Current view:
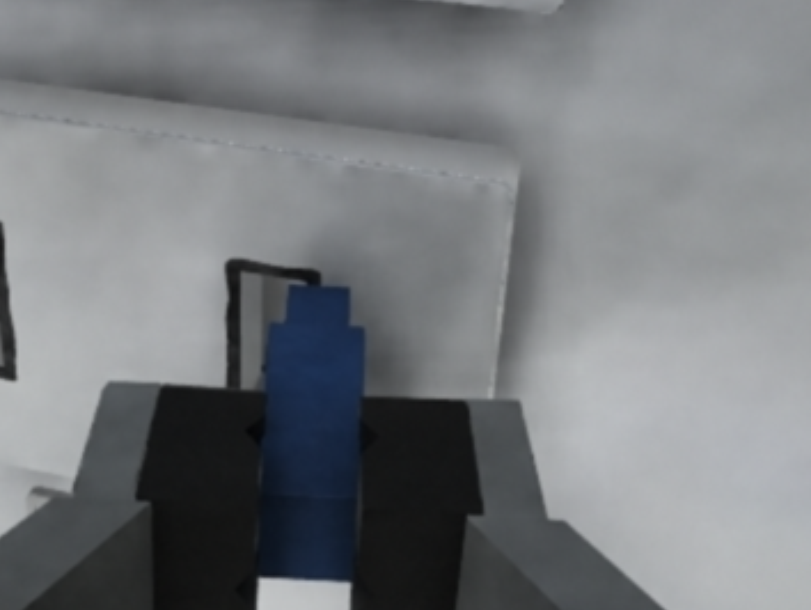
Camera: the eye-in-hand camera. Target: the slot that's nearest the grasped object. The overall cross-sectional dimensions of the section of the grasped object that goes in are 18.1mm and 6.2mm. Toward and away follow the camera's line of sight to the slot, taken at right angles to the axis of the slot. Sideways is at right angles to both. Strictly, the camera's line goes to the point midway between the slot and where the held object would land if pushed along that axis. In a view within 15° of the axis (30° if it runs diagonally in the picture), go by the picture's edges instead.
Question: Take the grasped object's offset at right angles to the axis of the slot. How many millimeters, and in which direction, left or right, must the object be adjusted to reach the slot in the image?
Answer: 4.4 mm, left
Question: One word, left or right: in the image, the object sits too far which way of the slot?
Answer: right
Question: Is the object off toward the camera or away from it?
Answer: toward
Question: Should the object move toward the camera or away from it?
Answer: away
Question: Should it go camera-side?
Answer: No.
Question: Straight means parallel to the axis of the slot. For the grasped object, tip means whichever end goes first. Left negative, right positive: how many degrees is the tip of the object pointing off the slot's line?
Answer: -12°
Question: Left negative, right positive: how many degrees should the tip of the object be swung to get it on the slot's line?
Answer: 12°
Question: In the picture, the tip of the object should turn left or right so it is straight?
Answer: right
